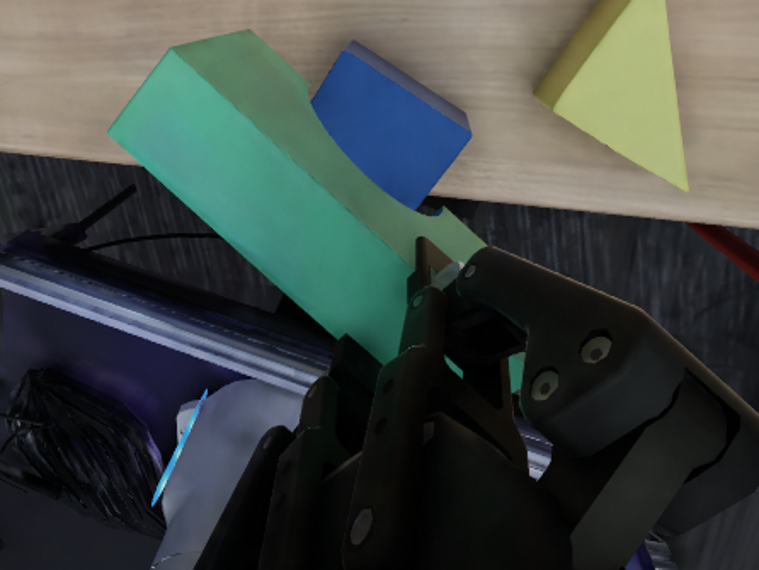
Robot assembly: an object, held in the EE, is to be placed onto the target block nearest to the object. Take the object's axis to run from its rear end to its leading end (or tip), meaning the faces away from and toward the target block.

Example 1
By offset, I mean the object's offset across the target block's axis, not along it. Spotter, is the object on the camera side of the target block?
No

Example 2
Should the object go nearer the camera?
Yes

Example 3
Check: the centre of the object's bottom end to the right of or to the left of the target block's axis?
left

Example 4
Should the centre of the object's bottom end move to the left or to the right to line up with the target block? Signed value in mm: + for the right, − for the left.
4

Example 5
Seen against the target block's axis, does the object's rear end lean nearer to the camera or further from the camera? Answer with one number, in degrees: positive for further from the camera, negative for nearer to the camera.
-1

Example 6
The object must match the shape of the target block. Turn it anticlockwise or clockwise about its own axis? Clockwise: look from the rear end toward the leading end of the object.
anticlockwise

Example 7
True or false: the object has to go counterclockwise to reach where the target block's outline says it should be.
True.
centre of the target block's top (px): (366, 152)
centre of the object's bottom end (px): (349, 171)
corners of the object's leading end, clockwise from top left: (249, 27), (502, 257), (443, 305), (201, 88)
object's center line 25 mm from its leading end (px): (341, 192)
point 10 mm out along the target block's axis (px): (364, 159)
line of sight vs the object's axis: 22°
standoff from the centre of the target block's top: 27 mm
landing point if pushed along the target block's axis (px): (357, 151)
